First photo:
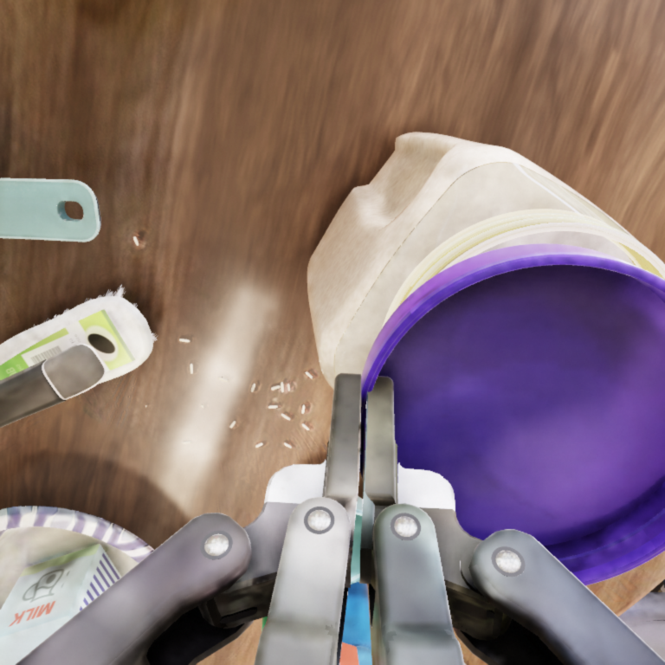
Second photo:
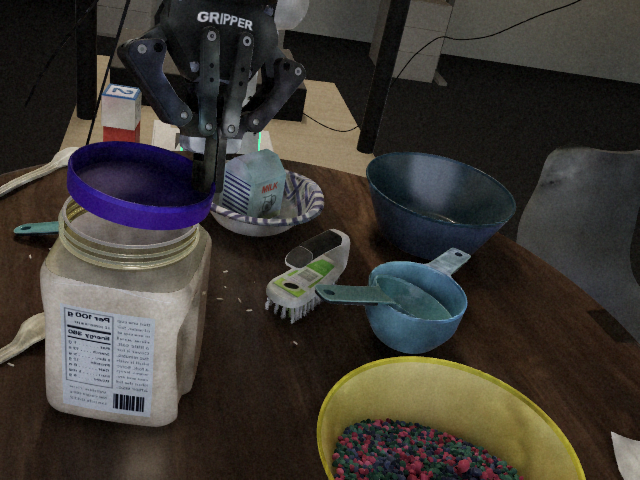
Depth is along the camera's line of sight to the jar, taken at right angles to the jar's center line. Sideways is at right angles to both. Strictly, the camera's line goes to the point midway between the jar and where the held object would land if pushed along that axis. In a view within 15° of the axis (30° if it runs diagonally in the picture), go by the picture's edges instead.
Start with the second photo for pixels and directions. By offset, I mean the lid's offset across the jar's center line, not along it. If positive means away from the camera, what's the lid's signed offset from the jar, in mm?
+7.4 mm
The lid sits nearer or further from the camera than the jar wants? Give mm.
Further, 7.4 mm.
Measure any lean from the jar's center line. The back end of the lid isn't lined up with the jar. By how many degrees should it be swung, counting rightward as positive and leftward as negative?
-6.8°
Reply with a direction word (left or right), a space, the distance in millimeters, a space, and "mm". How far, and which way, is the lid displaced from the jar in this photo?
right 4.5 mm
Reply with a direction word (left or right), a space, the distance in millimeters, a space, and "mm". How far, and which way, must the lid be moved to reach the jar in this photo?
left 4.5 mm
